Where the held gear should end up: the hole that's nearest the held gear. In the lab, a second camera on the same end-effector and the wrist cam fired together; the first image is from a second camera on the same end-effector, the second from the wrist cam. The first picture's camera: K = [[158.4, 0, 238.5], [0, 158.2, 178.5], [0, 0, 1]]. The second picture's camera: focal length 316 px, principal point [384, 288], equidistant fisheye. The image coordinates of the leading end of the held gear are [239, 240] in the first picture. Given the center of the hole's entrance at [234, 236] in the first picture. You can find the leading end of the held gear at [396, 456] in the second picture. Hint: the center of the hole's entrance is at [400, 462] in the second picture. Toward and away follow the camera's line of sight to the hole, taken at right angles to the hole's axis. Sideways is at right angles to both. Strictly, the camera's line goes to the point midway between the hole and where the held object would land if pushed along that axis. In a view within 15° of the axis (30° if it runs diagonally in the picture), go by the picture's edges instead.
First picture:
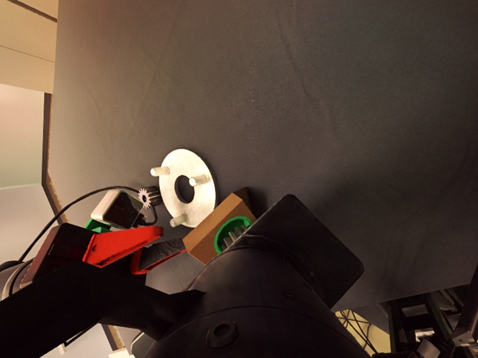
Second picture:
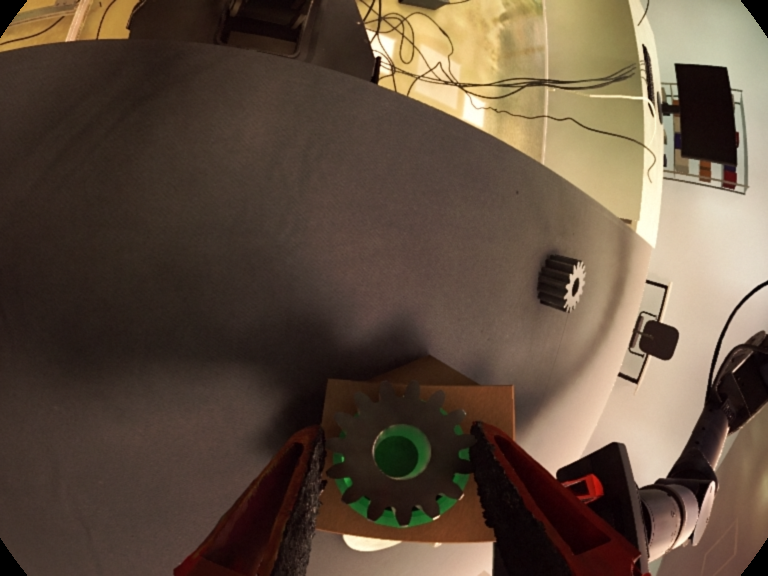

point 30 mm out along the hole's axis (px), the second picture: [394, 462]
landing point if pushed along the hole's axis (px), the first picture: [236, 236]
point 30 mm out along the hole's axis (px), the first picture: [250, 253]
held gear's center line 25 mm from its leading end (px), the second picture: [401, 451]
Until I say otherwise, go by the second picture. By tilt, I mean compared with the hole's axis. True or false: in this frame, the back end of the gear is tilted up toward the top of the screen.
True
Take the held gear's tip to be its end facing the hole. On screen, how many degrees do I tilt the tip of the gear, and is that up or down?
2°, up
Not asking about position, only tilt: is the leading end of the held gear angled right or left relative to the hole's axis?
left
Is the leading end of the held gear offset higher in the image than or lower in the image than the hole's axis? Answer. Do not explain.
higher
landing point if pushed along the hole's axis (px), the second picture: [397, 457]
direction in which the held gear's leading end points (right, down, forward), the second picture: [-0.02, 0.55, 0.83]
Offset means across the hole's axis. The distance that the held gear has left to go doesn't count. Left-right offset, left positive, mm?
1.1 mm
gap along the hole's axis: 7.0 mm
